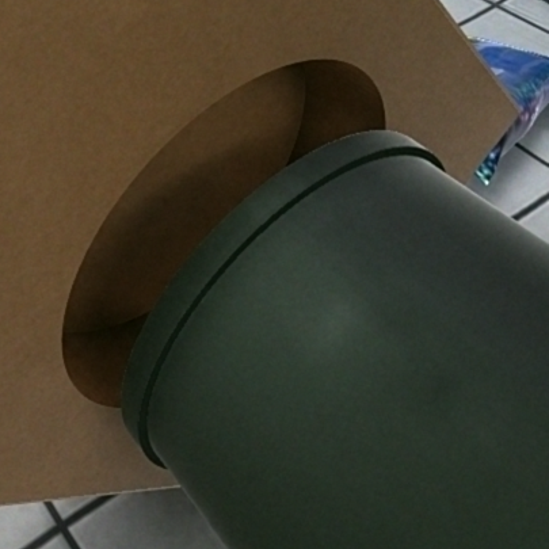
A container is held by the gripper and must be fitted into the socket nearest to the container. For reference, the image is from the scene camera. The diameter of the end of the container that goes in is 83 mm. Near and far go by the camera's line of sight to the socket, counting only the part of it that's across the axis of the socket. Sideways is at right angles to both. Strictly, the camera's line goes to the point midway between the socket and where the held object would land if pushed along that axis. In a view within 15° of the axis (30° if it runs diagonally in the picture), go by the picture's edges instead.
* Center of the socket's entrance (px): (239, 246)
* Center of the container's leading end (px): (285, 300)
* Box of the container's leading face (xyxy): [120, 129, 426, 448]
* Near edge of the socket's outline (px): (147, 163)
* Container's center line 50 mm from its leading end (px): (492, 496)
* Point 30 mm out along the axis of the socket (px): (352, 347)
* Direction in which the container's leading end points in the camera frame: [-0.56, -0.52, 0.64]
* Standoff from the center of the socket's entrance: 9.7 mm
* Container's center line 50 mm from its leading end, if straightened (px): (497, 491)
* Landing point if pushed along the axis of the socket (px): (253, 271)
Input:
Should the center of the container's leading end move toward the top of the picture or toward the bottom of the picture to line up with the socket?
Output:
Up
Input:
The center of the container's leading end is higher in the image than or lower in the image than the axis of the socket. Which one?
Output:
Lower
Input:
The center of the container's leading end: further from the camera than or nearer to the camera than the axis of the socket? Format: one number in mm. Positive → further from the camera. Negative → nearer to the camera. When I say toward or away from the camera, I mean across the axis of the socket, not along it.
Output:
12.1
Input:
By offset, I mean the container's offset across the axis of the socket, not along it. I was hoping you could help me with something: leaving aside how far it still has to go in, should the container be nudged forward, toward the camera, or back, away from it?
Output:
forward
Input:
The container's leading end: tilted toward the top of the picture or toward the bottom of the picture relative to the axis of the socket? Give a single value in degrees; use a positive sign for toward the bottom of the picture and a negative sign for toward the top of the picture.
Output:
-1
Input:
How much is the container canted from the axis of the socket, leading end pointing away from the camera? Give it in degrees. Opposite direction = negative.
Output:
0
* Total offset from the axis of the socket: 12.2 mm
